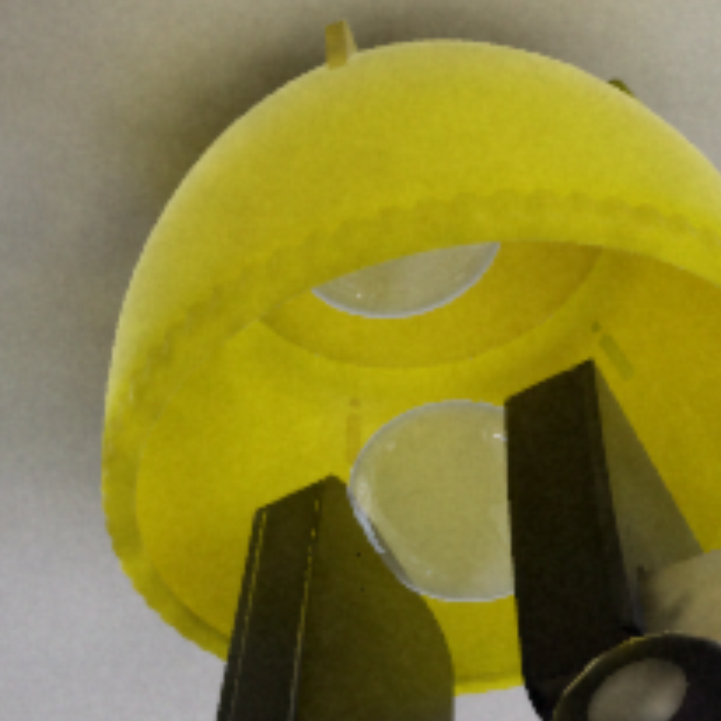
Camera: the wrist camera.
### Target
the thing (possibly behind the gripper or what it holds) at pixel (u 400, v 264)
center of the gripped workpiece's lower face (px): (460, 485)
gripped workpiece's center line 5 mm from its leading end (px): (464, 523)
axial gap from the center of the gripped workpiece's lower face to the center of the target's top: 0.0190 m
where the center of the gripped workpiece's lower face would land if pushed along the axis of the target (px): (430, 328)
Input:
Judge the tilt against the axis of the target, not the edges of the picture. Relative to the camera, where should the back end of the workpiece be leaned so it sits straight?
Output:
Away from the camera
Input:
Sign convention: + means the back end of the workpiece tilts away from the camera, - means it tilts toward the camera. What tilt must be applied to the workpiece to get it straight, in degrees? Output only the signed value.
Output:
+12
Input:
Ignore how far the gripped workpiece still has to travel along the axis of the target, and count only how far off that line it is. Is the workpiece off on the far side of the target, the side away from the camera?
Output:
Yes
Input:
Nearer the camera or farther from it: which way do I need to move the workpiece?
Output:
Nearer the camera.
